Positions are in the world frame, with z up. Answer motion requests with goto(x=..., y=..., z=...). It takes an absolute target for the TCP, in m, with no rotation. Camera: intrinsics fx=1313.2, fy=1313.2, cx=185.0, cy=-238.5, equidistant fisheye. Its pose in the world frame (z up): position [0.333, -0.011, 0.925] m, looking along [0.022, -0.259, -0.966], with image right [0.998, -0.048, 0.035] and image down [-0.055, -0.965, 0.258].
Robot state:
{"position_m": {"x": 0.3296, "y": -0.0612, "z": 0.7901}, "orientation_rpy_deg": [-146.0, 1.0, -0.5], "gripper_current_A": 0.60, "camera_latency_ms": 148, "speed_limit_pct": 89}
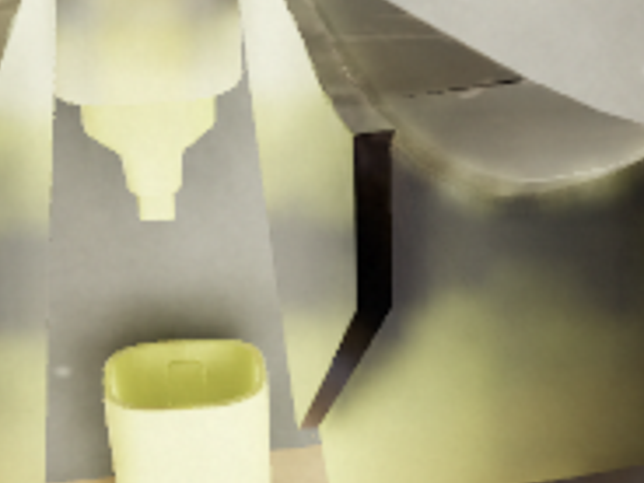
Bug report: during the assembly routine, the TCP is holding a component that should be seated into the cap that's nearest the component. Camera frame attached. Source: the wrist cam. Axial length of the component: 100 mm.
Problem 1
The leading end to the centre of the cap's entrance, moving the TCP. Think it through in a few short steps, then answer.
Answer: Now at {"x": 0.3296, "y": -0.0612, "z": 0.7901}
Move by {"x": 0.0021, "y": -0.0308, "z": -0.0029}
x: 0.3296 + 0.0021 = 0.3317
y: -0.0612 - 0.0308 = -0.0920
z: 0.7901 - 0.0029 = 0.7872
So: goto(x=0.3317, y=-0.0920, z=0.7872)
